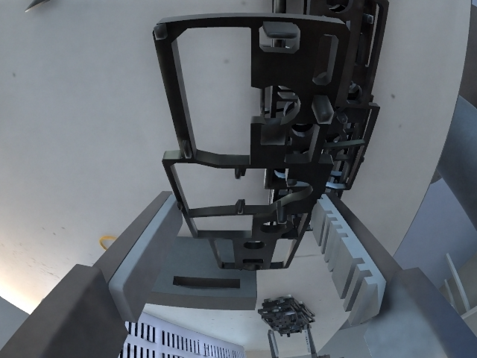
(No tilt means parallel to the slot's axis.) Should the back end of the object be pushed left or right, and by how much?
Right, 2°
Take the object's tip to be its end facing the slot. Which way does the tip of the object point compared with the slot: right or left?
Right
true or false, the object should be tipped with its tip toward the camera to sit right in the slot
true
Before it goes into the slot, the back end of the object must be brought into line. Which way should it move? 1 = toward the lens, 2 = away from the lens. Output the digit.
2
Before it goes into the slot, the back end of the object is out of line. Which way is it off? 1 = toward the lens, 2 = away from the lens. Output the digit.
1
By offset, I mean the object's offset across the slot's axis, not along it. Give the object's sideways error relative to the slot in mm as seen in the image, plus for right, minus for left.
+29 mm
